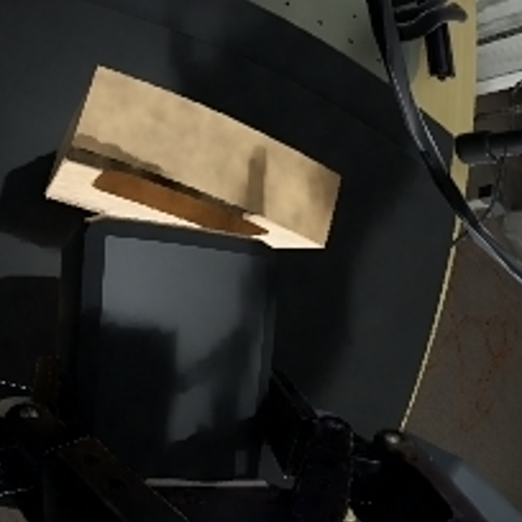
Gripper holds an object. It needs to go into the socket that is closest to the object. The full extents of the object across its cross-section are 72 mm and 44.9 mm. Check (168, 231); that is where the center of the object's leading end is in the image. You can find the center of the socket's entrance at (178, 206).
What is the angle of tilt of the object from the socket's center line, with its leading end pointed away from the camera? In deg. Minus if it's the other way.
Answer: 2
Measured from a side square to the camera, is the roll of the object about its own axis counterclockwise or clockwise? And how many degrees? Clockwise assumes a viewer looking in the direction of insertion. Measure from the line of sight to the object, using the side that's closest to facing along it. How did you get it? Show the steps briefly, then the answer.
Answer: Across its leading end, its midline runs from (81, 221) to (245, 243)
Square to the camera, that would run from (81, 227) to (256, 239)
So it's rolled about 20° clockwise
Answer: clockwise, 20°
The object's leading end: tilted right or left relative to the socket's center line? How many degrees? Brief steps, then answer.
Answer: Leading end at (168, 231)
50 mm back along its center line: (160, 370)
If it were straight, that would be at (128, 364)
The difference has a component of 31.6 px right
At about 2.77 px/mm, that's 31.6 / 2.77 = 11.4 mm
Its tail end leans asin(11.4 / 50) = 13° that way, so its leading end points left
Answer: left, 13°
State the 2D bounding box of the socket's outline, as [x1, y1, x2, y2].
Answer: [86, 166, 277, 237]
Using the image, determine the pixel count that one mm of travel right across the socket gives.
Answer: 2.4
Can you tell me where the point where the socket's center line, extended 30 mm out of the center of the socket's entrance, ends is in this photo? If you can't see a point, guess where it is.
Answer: (158, 272)
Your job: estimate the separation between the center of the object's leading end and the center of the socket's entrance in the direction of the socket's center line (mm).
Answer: 17.2 mm
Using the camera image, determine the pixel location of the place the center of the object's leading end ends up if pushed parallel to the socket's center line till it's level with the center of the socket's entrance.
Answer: (181, 188)
